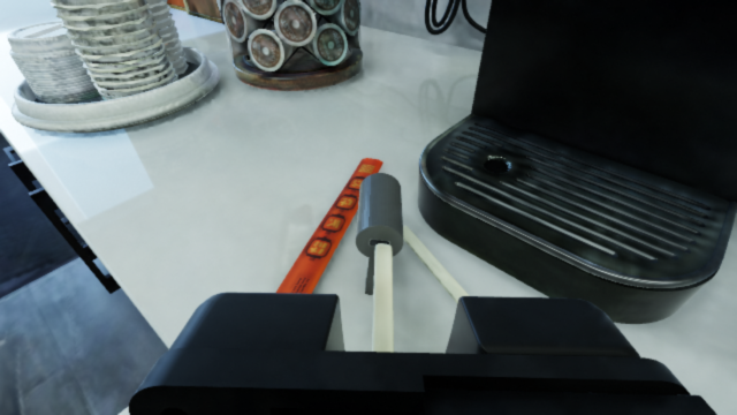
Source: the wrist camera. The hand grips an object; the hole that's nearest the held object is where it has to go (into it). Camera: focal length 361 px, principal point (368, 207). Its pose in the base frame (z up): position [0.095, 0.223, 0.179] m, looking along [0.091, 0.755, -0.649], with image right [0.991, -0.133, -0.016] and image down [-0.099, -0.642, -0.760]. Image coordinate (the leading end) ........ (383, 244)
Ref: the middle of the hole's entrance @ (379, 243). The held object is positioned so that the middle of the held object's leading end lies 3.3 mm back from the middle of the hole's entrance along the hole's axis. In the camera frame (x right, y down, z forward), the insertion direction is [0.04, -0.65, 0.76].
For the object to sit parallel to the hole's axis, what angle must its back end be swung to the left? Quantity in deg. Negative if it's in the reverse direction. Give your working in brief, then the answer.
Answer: Leading end at (383, 244)
50 mm back along its center line: (383, 331)
If it were straight, that would be at (383, 325)
The difference has a component of 0.1 px to the right
At about 2.19 px/mm, that's 0.1 / 2.19 = 0.0 mm
Its back end leans asin(0.0 / 50) = 0° that way
Answer: 0
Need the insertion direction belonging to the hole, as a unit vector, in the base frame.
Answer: [0.17, 0.99, 0.00]
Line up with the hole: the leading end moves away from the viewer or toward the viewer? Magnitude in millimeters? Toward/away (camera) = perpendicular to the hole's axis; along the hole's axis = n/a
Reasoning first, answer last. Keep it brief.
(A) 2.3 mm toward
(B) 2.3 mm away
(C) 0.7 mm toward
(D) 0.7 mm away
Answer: Leading end at (383, 244), hole at (379, 243)
Gap along the axis ≈ 3.3 mm
Pushed straight in, it lands at (383, 240)
Its miss has a component of 2.8 px toward the viewer
Scale that way ≈ 1.24 px/mm
Offset = 2.8 / 1.24 = 2.3 mm
Answer: B
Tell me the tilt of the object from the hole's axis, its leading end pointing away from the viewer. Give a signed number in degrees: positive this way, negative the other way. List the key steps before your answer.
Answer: If it were straight, the object would be seen about 46° from end-on
It's seen about 52° from end-on
Its back end leans 52 - 46 = 6° away from the viewer, so its leading end points toward the viewer
Answer: -6
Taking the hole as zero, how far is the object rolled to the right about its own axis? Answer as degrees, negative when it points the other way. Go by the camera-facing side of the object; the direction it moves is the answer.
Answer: 0
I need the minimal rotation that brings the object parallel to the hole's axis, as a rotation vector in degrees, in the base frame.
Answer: [-6, 1, 0]
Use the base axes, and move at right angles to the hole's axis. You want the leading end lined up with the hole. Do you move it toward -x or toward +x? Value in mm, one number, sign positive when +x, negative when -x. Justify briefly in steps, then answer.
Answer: Move to the right ≈ -2.3 mm, along [0.99, -0.17, 0.00]
Move away from the viewer ≈ 2.2 mm, along [0.00, 0.00, -1.00]
x: -2.3 × 0.99 + 2.2 × 0.0 = -2.3 mm
Answer: -2.3
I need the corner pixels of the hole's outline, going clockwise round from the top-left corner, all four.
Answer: (370, 239), (389, 241), (388, 247), (369, 245)
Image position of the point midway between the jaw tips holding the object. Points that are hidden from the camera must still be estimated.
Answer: (382, 367)
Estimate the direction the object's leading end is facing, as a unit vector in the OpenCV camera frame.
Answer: [0.03, -0.72, 0.69]
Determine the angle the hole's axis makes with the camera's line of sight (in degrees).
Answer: 46°
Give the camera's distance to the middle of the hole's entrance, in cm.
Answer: 20.6 cm
